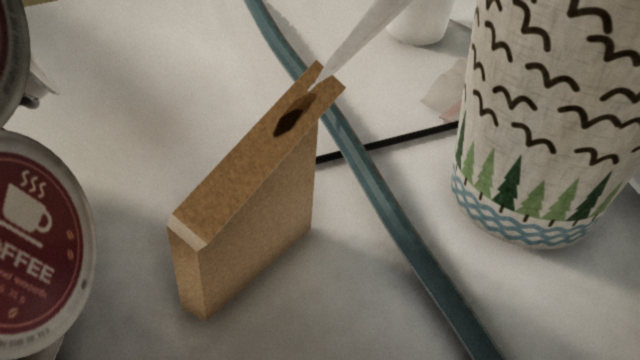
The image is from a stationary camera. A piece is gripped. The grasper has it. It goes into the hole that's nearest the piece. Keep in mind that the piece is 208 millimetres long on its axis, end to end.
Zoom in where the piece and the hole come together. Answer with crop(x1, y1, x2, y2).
crop(250, 0, 470, 220)
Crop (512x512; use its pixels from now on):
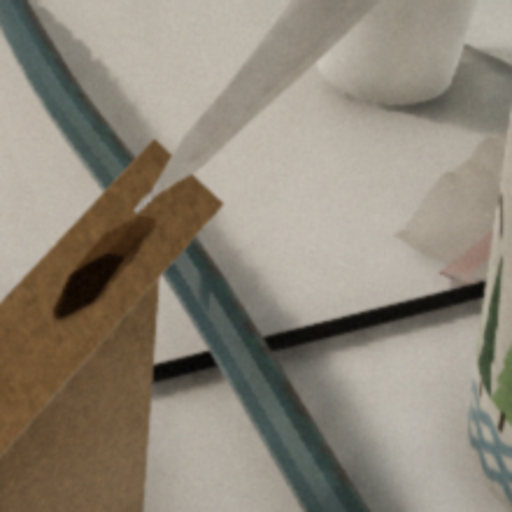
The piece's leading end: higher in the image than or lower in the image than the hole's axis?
Higher
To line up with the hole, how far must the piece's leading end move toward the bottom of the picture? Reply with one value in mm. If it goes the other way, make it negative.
3
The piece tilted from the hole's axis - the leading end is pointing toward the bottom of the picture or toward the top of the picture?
Up
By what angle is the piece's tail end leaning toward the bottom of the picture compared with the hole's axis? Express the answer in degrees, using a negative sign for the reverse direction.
5
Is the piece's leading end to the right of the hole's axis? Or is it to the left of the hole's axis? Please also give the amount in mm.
2 mm right
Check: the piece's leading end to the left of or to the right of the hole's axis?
Right
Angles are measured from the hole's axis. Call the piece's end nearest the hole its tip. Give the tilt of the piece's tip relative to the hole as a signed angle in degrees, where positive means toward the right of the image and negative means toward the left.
+3°
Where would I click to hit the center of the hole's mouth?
[103, 264]
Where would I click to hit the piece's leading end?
[187, 156]
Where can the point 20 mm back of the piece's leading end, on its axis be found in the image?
[253, 84]
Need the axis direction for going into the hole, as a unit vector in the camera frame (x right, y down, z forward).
[-0.31, 0.19, 0.93]
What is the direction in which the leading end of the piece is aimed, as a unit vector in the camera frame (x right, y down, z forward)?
[-0.26, 0.10, 0.96]
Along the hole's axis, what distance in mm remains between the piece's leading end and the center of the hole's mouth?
25 mm
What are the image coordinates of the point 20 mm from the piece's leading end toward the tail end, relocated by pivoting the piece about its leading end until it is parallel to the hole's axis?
[266, 64]
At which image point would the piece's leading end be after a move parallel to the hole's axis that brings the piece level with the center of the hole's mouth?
[117, 237]
